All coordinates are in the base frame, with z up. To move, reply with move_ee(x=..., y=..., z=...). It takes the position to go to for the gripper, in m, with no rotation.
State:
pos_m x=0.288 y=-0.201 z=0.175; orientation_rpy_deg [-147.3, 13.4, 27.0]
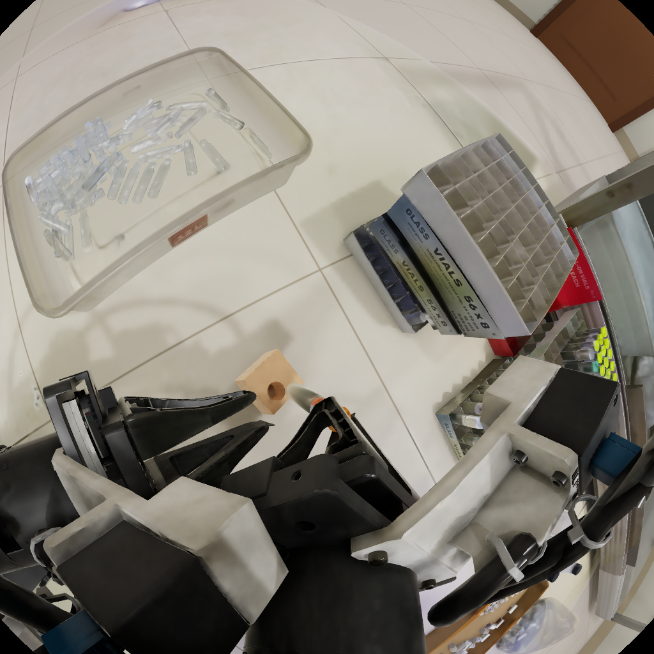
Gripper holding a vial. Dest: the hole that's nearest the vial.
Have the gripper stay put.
move_ee(x=0.288, y=-0.201, z=0.175)
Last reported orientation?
[-147.3, 13.4, 27.0]
